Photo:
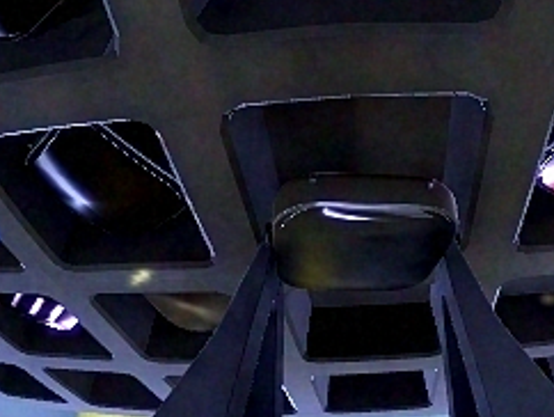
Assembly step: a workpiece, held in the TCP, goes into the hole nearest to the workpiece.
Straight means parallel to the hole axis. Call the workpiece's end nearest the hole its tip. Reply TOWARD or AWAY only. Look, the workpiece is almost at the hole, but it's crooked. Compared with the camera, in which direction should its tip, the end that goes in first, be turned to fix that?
AWAY
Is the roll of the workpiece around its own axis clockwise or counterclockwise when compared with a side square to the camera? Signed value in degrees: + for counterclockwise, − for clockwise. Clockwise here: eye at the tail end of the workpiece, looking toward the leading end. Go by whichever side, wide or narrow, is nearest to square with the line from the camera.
-7.6
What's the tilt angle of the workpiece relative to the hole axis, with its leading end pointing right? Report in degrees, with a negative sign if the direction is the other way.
+0.4
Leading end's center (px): [358, 216]
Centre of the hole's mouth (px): [360, 195]
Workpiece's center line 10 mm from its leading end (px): [359, 253]
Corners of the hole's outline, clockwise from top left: [213, 106], [498, 92], [463, 257], [266, 267]
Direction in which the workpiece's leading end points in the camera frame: [-0.06, -0.88, 0.47]
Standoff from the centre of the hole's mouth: 0.66 cm
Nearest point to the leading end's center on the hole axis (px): [361, 215]
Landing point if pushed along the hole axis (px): [357, 195]
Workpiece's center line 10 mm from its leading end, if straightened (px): [359, 249]
